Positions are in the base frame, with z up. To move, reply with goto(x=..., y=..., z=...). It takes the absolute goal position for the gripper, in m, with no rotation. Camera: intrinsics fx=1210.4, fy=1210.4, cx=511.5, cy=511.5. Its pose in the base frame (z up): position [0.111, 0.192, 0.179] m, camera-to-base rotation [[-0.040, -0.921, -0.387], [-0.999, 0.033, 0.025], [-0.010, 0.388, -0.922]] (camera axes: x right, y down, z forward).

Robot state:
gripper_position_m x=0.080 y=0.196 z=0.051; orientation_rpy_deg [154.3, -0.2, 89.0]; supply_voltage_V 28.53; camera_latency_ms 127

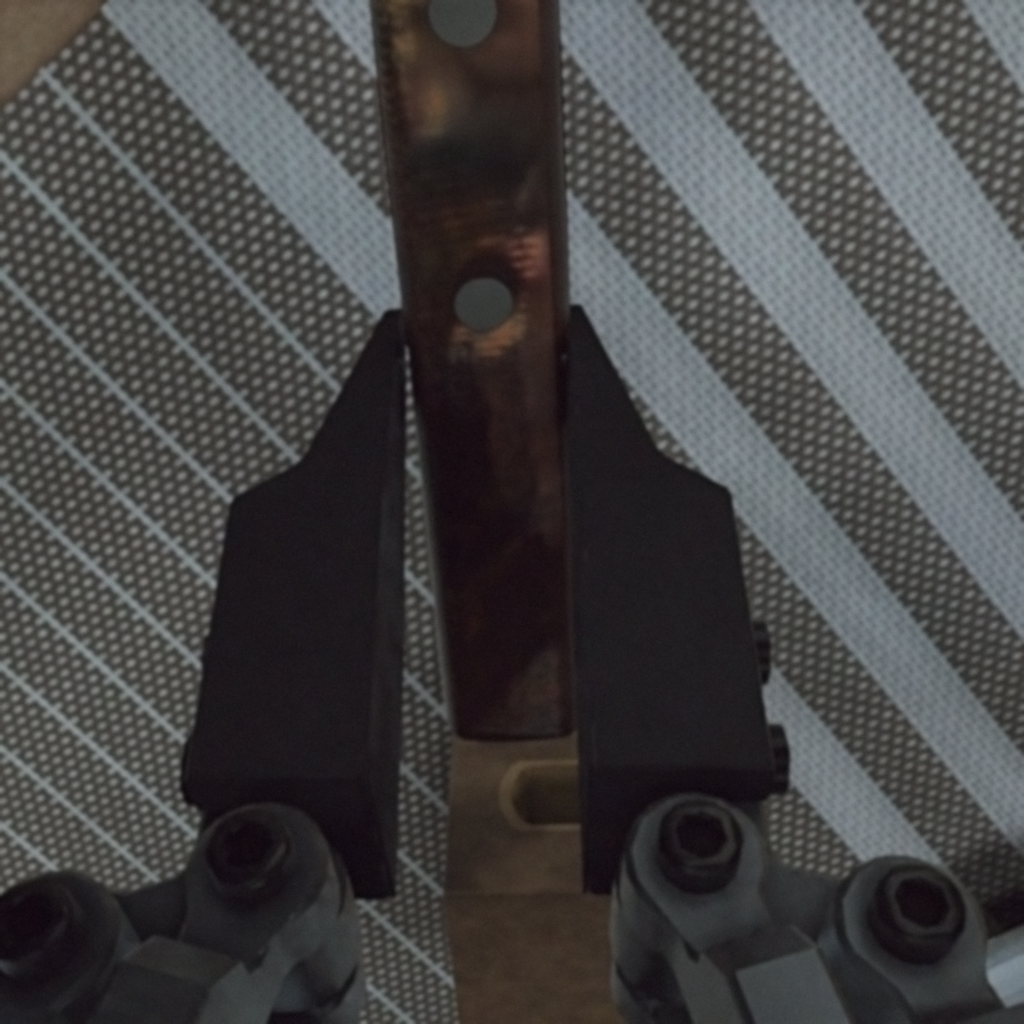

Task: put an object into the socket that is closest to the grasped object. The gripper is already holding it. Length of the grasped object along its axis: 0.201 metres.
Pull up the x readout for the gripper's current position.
0.080

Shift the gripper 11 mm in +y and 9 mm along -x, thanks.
goto(x=0.071, y=0.207, z=0.051)

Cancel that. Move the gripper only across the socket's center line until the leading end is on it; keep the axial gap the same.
goto(x=0.080, y=0.188, z=0.049)
